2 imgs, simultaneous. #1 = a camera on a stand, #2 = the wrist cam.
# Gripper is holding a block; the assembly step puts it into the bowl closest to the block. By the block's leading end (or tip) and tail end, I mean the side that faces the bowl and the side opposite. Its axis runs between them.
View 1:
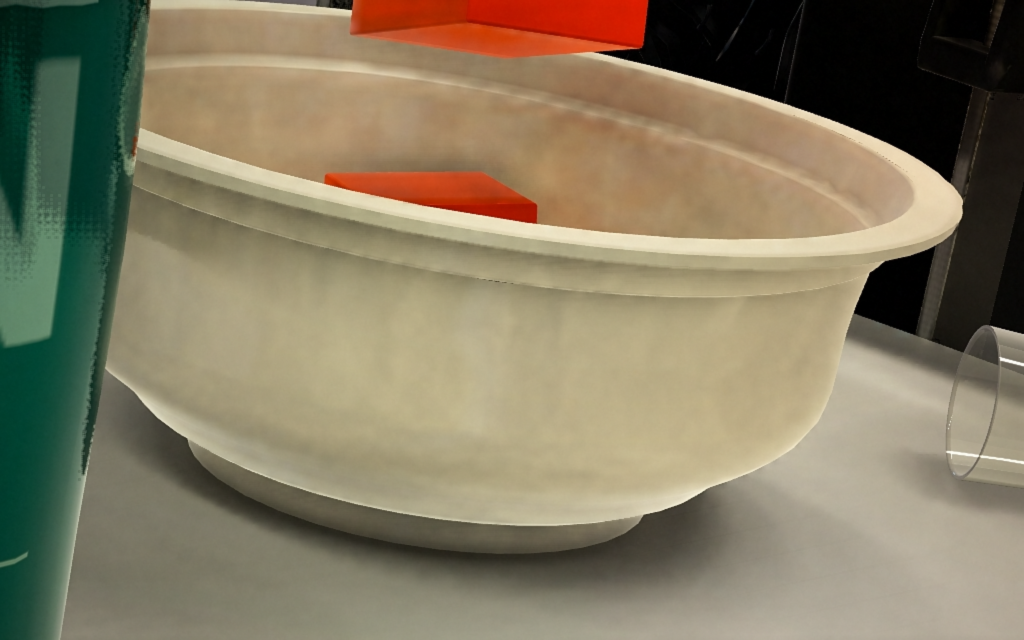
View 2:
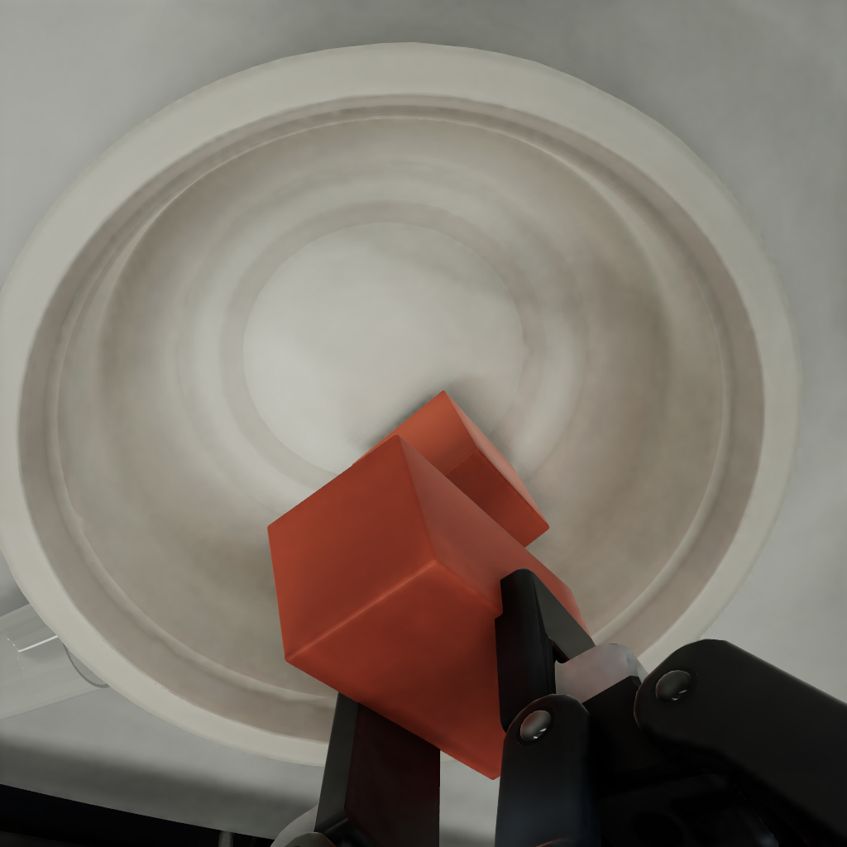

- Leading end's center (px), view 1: (488, 42)
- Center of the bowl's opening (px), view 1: (476, 111)
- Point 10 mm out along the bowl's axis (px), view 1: (486, 49)
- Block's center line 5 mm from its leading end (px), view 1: (492, 11)
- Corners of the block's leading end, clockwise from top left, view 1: (348, 35), (466, 22), (644, 49), (507, 59)
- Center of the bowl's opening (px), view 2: (404, 477)
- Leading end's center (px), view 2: (430, 558)
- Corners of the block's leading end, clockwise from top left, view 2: (264, 525), (396, 431), (570, 587), (456, 658)
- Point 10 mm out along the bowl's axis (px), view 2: (408, 505)
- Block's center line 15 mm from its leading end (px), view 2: (448, 621)
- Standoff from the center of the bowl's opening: 8.9 mm
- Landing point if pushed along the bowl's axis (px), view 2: (425, 532)
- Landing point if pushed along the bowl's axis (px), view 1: (479, 95)
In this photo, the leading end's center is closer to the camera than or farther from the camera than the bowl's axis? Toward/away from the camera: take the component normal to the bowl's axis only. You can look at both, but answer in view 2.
Farther
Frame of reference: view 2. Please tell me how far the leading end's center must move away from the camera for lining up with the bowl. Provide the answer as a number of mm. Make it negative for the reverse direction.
-13.3
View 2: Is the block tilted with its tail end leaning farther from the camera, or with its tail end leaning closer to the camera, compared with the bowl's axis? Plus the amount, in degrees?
13° farther
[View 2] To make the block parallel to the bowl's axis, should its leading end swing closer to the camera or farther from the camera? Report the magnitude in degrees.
13° farther
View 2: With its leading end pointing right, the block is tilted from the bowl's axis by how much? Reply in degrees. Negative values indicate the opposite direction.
-5
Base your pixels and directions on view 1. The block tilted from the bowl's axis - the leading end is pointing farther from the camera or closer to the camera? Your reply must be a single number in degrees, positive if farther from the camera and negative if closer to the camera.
-14
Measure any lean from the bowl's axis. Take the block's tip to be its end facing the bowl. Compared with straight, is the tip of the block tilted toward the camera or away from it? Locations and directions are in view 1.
The tip is tilted 14° toward the camera.
